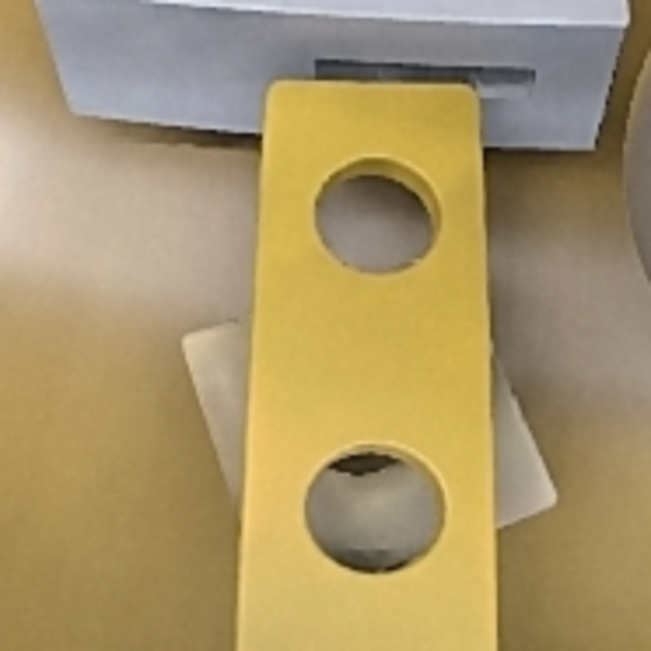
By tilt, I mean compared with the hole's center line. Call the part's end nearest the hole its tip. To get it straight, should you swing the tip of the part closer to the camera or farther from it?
farther

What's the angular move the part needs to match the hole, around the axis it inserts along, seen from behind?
7 degrees counterclockwise

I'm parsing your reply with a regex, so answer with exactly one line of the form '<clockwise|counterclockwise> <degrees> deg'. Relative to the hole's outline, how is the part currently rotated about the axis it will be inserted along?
clockwise 7 deg

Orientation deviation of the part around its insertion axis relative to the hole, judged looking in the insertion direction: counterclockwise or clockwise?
clockwise

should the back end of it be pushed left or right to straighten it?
left

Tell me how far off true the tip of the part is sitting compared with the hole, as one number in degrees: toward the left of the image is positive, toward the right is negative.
4°

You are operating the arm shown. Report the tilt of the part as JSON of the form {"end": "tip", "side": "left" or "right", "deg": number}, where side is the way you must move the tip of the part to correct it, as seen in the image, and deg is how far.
{"end": "tip", "side": "right", "deg": 4}

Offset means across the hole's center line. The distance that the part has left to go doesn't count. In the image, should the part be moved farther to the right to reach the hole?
Yes
